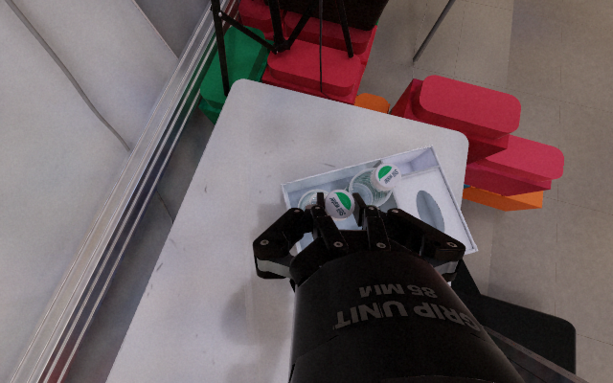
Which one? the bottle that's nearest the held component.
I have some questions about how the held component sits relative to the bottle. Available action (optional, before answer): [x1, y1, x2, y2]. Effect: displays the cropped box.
[270, 160, 370, 260]
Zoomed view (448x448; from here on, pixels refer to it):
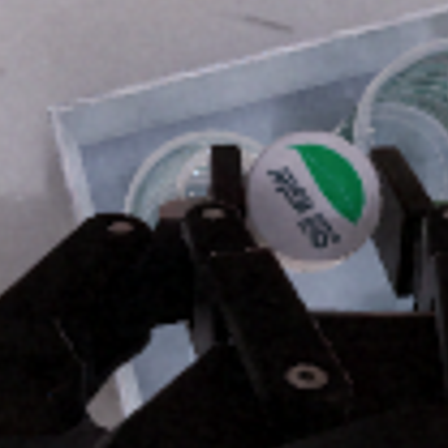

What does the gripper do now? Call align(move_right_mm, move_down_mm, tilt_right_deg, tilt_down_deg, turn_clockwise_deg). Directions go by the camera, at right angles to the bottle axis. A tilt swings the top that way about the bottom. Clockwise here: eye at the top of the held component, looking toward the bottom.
align(-19.1, -6.1, 0, 3, 0)
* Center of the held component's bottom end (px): (304, 206)
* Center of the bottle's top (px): (224, 189)
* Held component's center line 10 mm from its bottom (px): (310, 199)
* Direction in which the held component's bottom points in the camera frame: [0.02, 0.24, 0.97]
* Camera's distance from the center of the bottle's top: 22.2 cm
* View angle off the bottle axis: 8.9°
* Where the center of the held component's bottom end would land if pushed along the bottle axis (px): (296, 212)
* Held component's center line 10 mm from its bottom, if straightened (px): (310, 201)
